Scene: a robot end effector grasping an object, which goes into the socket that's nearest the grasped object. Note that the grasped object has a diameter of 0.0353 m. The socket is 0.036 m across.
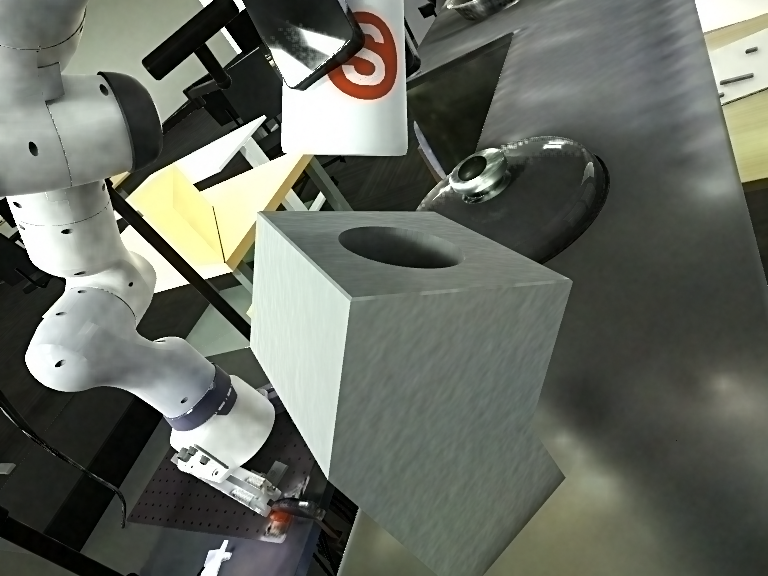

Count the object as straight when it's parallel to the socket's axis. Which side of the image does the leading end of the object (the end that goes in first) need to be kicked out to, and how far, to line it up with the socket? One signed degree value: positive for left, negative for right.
7°
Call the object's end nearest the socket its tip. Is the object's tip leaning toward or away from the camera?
It's leaning toward the camera.
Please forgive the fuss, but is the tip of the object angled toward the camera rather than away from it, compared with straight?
Yes
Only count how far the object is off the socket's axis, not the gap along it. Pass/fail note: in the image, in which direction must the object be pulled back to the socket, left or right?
Right
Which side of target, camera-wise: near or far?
Far.
